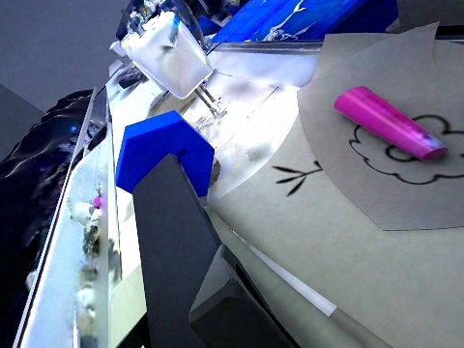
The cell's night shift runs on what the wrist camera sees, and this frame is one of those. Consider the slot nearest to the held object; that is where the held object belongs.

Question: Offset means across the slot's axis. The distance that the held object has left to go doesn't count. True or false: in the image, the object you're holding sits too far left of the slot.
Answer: True
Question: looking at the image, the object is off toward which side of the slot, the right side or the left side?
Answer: the left side
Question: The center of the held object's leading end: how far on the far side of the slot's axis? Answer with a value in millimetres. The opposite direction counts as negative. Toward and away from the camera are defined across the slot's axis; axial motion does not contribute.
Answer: -19
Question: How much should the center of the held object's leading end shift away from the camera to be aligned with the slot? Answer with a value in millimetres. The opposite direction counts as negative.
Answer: 19
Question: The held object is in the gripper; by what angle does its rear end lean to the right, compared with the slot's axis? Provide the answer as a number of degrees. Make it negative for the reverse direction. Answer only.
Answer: 0
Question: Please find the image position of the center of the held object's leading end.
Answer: [152, 171]
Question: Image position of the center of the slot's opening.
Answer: [166, 167]
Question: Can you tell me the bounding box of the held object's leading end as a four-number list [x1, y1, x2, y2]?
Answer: [134, 153, 171, 188]
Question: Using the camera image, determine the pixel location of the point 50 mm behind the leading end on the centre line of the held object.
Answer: [162, 203]
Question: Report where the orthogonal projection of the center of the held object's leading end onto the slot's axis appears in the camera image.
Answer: [170, 176]
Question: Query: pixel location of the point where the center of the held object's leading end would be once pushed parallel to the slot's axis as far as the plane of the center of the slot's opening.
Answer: [150, 162]
